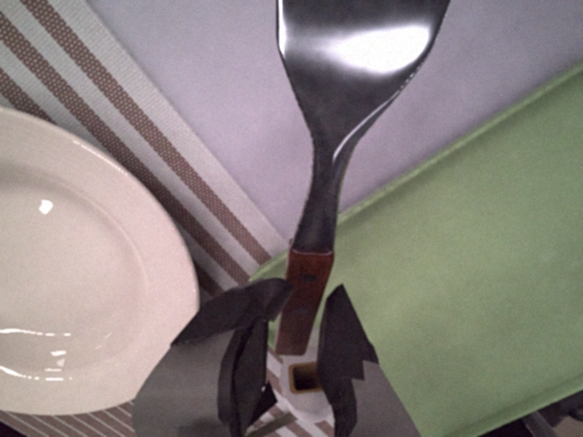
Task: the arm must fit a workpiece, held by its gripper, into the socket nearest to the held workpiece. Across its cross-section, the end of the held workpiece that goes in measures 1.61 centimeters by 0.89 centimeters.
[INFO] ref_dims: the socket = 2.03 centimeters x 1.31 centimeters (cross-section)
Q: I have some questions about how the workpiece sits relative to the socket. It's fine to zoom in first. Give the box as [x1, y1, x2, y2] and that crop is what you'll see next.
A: [230, 317, 350, 437]
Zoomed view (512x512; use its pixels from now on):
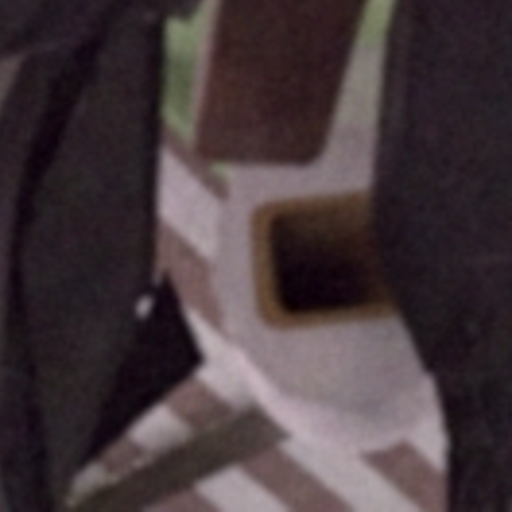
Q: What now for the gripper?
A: Tilt the workpiece's back end 7.1 degrees left and 3.5 degrees farther from the camera, pivoting on its leading end. Turn it 6.5 degrees counterclockwise, as seen from its back end. Shift the workpiece 0.0090 m right and 0.0081 m closer to the camera. Then push it straight in.
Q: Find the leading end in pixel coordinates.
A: [256, 133]
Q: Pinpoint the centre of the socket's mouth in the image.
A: [345, 255]
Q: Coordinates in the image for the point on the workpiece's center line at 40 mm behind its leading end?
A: [282, 15]
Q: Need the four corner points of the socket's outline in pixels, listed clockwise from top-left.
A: [265, 213], [412, 195], [428, 300], [274, 318]
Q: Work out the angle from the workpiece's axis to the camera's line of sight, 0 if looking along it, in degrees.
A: 16.2 degrees
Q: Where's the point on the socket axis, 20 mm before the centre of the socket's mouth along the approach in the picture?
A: [342, 211]
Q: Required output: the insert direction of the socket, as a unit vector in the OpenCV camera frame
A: [0.06, 0.64, 0.76]
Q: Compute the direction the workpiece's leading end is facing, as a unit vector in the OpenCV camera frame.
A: [-0.07, 0.61, 0.79]
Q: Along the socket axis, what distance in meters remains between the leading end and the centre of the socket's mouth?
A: Unclear from nearly end-on: probably 0.0180 to 0.0400 m. A look from the side would settle it.
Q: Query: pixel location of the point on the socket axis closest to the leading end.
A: [340, 190]
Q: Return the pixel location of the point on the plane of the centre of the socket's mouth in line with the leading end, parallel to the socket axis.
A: [271, 203]
